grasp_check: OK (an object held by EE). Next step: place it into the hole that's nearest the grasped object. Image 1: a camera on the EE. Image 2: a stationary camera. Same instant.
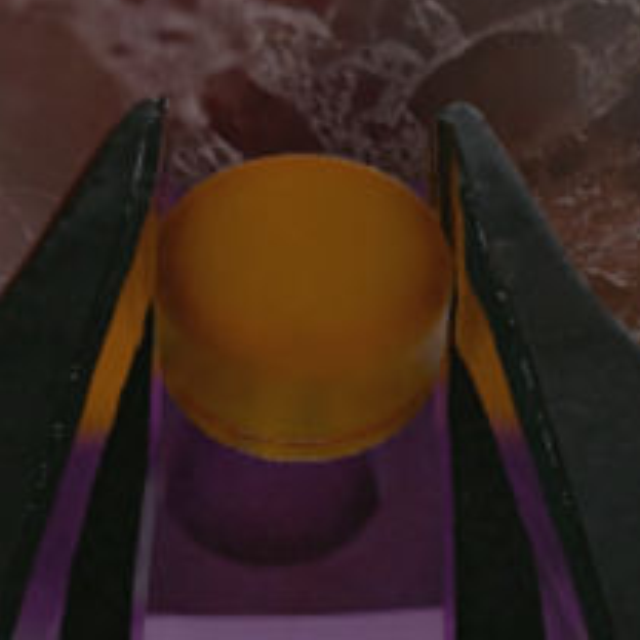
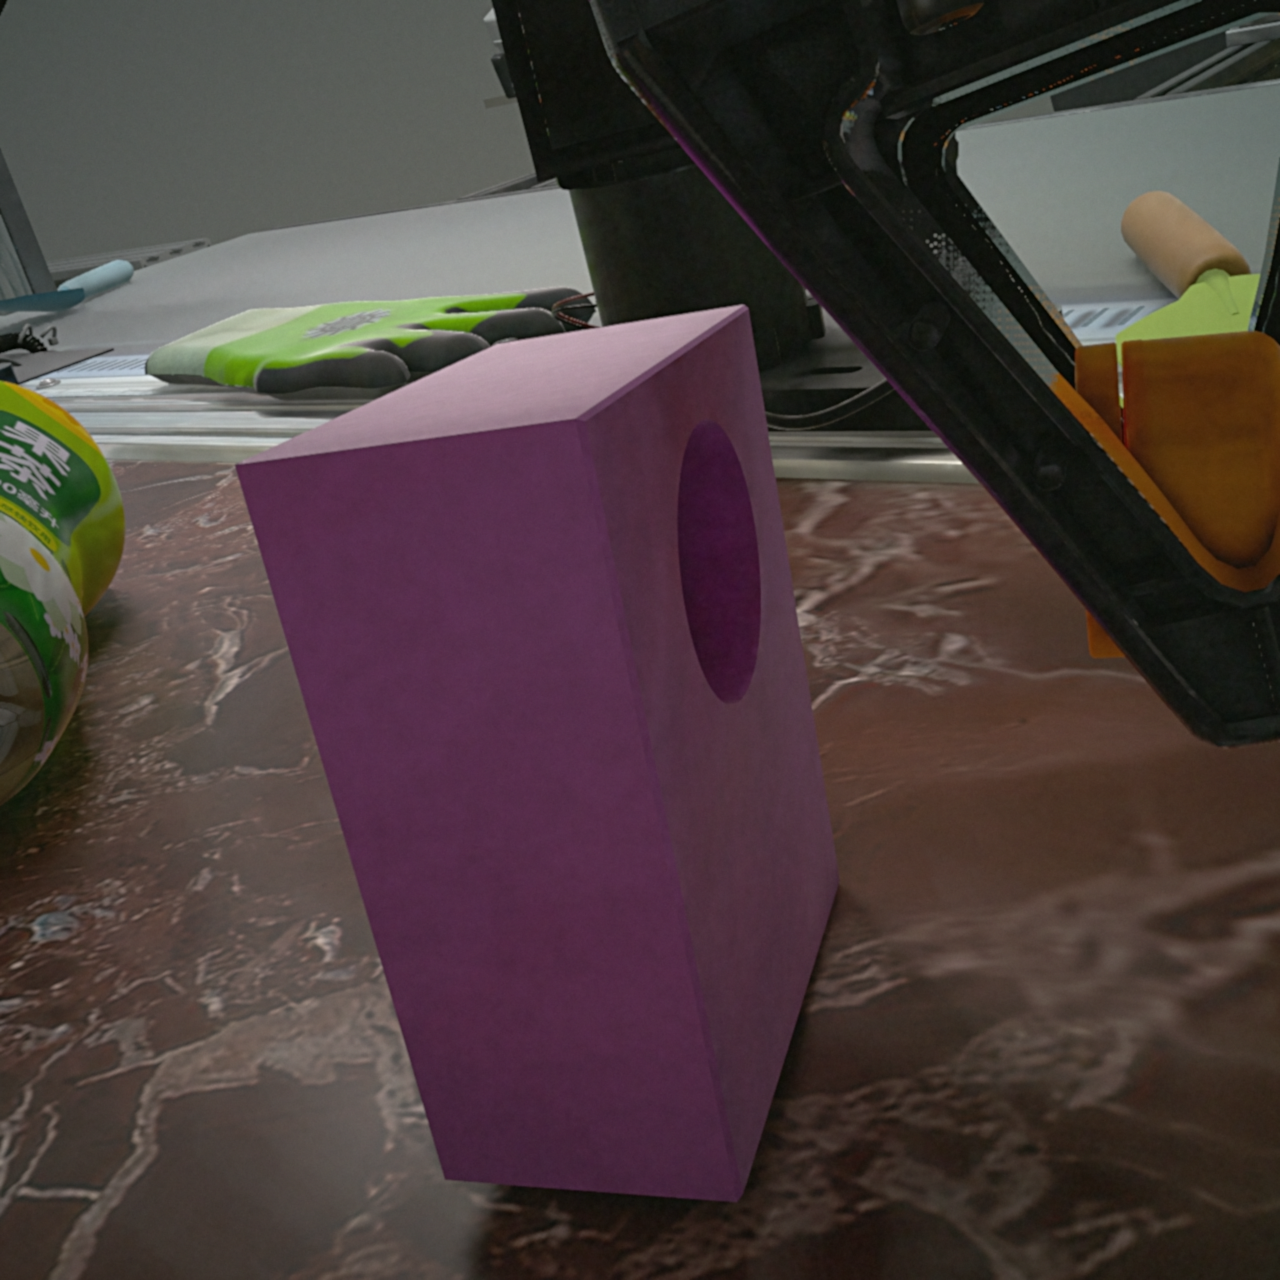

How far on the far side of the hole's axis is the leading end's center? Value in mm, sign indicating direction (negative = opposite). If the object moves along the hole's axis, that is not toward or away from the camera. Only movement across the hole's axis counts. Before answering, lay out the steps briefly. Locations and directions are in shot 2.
Shot 2: leading end at (1083, 503), hole at (723, 562)
Shot 1: leading end at (300, 347), hole at (271, 469)
Let g be the gap along the axis, d the offset away from shot 2's camera, and s the offset downward in shot 2
s ≈ -2.5 mm
In shot 2 it looks 35.7 mm out along the axis: 0.96 g + 0.28 d = 35.7
In shot 1 it looks 3.4 mm across the axis (right is positive): -0.96 d + 0.29 s = 3.4
Solving: g = 38.4 mm, d = -4.3 mm
=> -4.3
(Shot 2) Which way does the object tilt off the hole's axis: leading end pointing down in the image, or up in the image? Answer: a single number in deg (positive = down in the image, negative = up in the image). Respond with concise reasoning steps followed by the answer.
Leading end at (1083, 503)
10 mm back along its center line: (1193, 495)
If it were straight, that would be at (1193, 492)
The difference has a component of 2.7 px down in the image
At about 10.48 px/mm, that's 2.7 / 10.48 = 0.3 mm
Its tail end leans asin(0.3 / 10) = 2° that way, so its leading end points up in the image
=> -2
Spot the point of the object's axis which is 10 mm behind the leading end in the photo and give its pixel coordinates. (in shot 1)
(301, 292)
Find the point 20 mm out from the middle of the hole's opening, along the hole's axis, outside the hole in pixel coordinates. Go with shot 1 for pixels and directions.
(269, 402)
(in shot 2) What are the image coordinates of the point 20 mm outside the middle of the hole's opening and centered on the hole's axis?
(904, 545)
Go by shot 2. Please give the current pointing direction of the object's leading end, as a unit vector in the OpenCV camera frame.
[-0.94, 0.04, 0.34]
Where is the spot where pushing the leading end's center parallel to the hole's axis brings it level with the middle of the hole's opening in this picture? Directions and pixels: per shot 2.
(710, 540)
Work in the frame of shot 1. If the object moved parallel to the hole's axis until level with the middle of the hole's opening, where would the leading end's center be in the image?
(296, 490)
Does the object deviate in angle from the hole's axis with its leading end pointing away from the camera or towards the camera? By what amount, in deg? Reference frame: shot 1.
1° towards
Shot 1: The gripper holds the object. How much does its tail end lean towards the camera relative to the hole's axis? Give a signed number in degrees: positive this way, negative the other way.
-1
